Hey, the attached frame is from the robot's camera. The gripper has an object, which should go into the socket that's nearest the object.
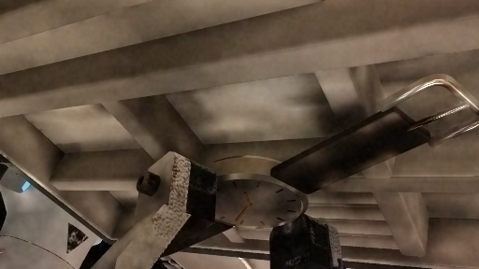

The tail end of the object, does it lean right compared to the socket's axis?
Yes
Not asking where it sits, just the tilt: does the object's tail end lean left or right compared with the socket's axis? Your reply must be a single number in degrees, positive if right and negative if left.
+14
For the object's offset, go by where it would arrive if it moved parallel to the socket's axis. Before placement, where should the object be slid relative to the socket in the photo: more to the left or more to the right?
It should be slid more to the left.
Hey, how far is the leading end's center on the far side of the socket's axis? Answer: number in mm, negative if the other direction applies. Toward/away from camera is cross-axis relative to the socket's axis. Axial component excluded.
+4.4
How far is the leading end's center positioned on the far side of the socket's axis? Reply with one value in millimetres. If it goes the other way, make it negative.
+4.4
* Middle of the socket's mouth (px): (236, 138)
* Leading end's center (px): (250, 182)
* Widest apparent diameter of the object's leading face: 110 px
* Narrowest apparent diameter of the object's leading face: 54 px
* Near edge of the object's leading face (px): (262, 153)
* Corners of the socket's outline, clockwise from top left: (116, 101), (313, 73), (364, 177), (187, 179)
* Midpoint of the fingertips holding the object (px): (246, 199)
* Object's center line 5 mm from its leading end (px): (250, 197)
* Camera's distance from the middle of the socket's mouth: 14.5 cm
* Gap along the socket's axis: 10.6 mm
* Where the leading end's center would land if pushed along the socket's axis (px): (260, 155)
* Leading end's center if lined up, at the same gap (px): (225, 165)
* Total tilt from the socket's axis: 14 degrees
